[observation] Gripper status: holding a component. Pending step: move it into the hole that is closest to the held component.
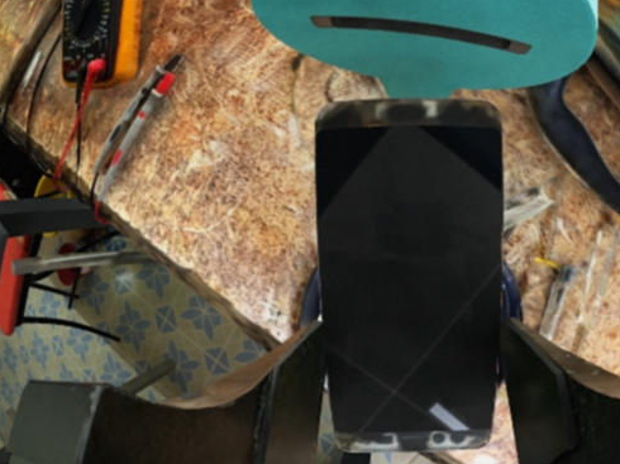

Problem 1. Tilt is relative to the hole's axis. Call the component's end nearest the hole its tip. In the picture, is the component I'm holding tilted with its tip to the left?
Yes
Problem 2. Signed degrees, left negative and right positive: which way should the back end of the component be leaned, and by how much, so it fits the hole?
-9°
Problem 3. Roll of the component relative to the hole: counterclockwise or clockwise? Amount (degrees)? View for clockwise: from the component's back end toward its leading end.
clockwise, 1°
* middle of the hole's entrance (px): (420, 28)
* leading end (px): (408, 99)
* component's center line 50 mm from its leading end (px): (410, 224)
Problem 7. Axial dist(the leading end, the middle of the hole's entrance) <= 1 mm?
no
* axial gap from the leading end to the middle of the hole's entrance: 33 mm
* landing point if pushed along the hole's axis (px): (420, 30)
